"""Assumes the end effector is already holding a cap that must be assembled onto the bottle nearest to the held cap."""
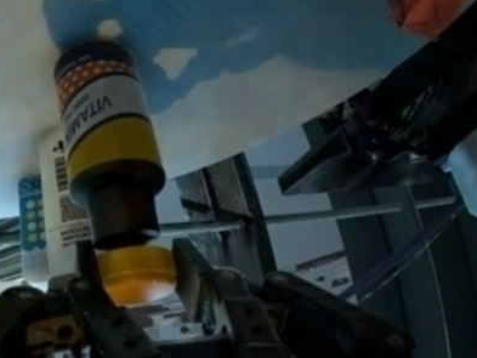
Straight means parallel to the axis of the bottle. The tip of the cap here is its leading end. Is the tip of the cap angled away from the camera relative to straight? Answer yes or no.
yes
